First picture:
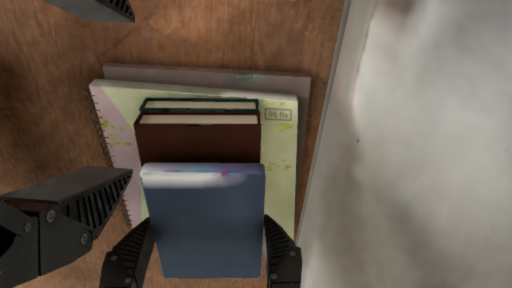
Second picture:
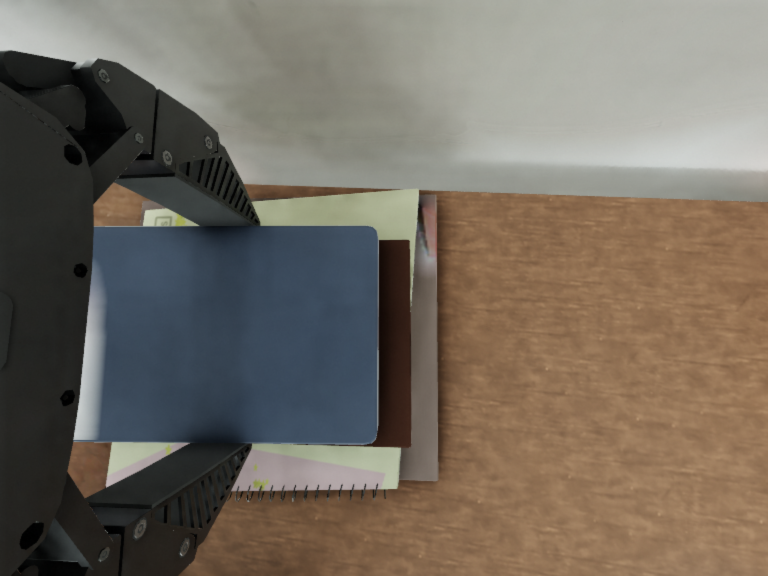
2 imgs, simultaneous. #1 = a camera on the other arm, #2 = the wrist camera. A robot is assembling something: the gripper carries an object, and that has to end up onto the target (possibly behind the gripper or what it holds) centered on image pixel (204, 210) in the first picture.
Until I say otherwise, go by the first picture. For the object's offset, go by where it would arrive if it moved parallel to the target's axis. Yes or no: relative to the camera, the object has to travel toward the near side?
Yes
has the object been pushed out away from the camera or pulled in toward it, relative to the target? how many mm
pushed out away from the camera, 5.4 mm
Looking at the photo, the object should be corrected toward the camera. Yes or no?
Yes
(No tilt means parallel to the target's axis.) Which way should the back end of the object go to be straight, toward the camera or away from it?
Toward the camera, by 4°.
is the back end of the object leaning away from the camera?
yes
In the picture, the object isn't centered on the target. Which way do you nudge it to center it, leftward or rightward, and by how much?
Leftward, 6.2 mm
